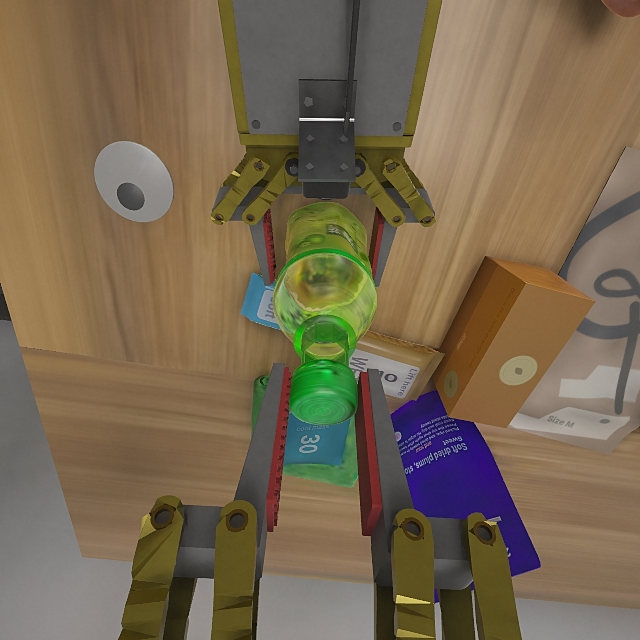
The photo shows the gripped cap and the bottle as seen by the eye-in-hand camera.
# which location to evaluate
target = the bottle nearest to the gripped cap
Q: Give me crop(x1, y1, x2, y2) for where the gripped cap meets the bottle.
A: crop(250, 290, 390, 430)
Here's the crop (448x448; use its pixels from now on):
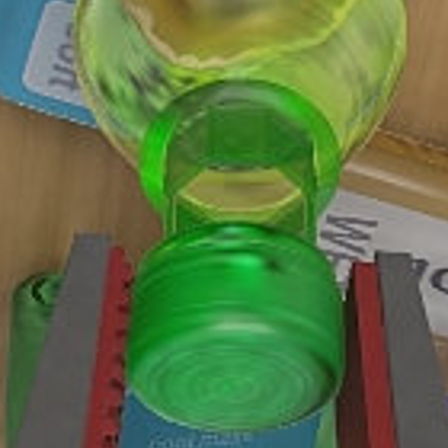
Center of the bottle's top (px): (240, 219)
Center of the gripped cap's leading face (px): (236, 279)
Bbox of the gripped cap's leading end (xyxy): [136, 219, 335, 332]
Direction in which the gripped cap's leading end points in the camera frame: [0.03, -0.73, 0.68]
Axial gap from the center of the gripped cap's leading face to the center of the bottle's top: 11 mm
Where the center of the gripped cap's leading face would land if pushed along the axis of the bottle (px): (236, 231)
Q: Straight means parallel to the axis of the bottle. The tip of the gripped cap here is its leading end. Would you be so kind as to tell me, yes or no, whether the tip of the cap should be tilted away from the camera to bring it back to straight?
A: Yes
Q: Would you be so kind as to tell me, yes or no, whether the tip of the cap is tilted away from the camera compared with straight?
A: No
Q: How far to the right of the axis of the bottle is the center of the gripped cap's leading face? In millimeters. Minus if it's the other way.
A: -1
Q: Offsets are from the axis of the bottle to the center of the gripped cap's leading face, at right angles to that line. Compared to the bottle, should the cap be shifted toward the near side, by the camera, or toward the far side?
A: Toward the near side, 2 mm.
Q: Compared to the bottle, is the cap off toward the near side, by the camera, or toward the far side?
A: Toward the far side, 2 mm.
